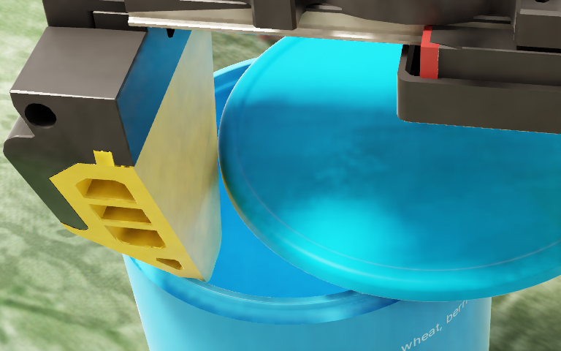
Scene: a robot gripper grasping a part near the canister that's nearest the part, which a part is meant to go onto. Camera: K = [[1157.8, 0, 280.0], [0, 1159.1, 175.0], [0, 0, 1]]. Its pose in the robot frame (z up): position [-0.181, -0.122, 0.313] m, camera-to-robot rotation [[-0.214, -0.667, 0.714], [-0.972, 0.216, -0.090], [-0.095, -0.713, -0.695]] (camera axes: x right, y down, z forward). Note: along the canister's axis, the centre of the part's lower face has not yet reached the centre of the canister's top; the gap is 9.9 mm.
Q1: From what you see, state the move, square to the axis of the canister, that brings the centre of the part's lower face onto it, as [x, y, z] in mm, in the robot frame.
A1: [11.5, 29.9, 0.0]
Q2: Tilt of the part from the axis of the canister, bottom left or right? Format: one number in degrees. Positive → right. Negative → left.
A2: -1
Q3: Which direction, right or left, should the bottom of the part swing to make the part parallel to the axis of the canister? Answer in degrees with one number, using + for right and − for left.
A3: 1
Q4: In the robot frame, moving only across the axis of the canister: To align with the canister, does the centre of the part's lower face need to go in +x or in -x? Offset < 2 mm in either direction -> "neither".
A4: +x
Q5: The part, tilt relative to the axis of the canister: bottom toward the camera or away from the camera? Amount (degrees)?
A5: 0 degrees
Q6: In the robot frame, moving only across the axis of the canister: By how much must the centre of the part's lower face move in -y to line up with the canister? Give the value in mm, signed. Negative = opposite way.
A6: -29.9
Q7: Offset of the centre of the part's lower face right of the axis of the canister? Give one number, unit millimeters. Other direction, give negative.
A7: 31.8
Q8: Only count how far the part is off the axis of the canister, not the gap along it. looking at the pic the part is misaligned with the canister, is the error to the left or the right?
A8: to the right
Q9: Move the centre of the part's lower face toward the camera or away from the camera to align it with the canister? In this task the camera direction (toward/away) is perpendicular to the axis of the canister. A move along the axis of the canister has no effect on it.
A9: Away
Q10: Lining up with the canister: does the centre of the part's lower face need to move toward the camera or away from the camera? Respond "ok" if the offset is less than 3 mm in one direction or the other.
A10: Away
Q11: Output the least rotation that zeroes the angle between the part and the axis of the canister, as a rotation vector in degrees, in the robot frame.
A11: [0, 0, 0]
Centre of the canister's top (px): (300, 162)
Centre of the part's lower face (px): (431, 137)
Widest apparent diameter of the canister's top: 365 px
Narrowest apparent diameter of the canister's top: 253 px
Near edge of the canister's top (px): (300, 305)
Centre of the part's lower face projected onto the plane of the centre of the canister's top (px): (431, 167)
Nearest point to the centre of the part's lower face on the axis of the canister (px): (297, 133)
